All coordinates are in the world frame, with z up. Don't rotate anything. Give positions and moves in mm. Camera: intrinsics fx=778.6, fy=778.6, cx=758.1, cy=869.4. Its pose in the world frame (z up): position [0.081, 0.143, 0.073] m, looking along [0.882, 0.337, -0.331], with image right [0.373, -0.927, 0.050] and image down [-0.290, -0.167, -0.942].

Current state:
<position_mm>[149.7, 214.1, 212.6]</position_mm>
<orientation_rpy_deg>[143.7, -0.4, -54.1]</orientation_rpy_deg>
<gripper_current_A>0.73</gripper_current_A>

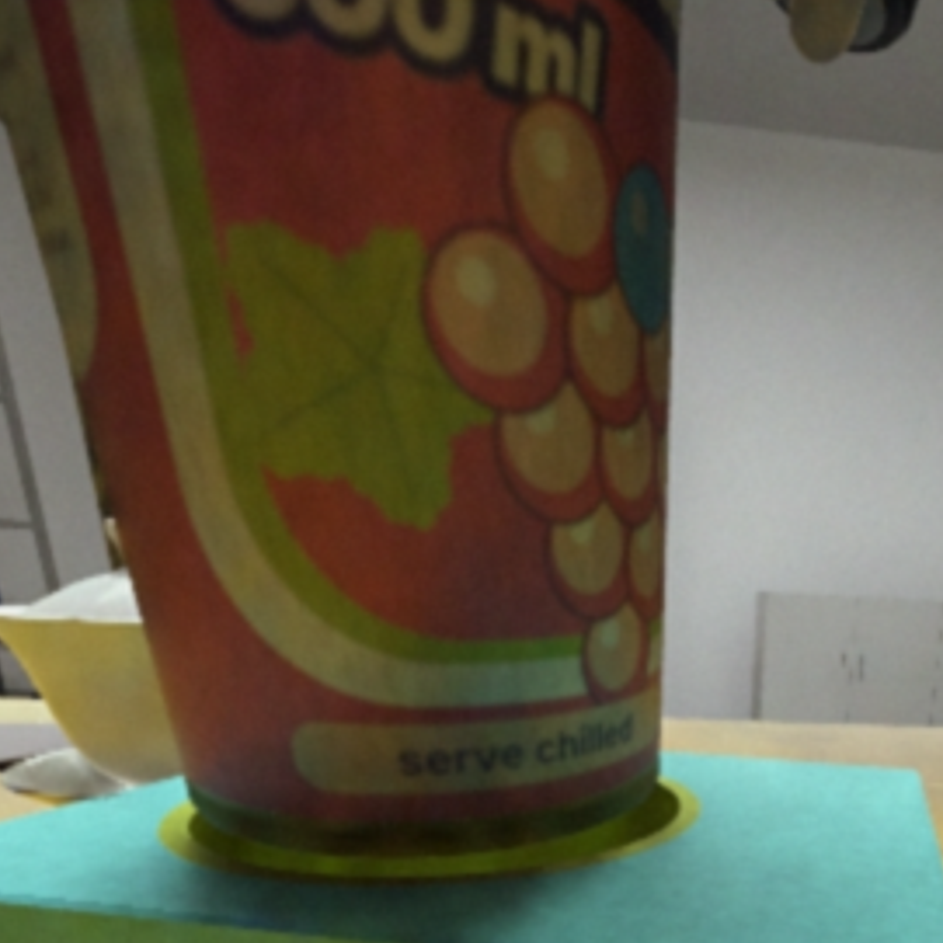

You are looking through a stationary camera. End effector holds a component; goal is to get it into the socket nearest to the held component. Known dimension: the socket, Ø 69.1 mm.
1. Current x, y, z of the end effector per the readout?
[149.7, 214.1, 212.6]
